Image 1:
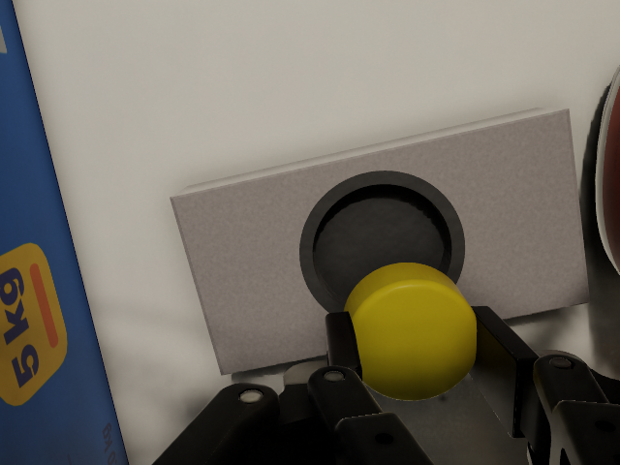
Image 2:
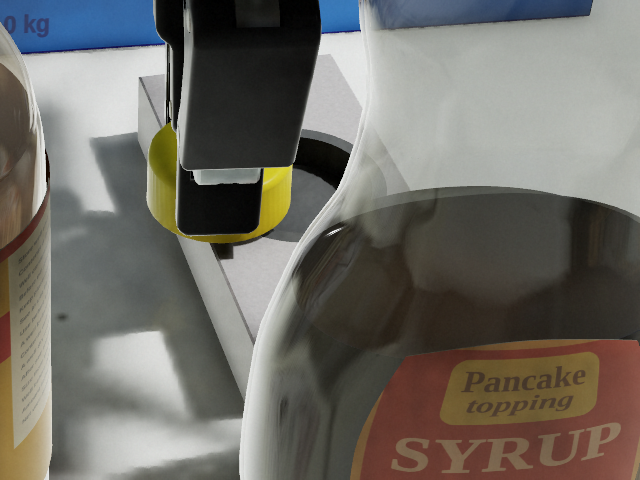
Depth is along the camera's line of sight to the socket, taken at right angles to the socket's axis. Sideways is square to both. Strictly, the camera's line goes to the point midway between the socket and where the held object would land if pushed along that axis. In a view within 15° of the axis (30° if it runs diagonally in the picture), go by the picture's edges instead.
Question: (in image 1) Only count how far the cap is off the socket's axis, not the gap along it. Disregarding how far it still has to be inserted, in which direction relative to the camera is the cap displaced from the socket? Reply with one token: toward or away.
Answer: away
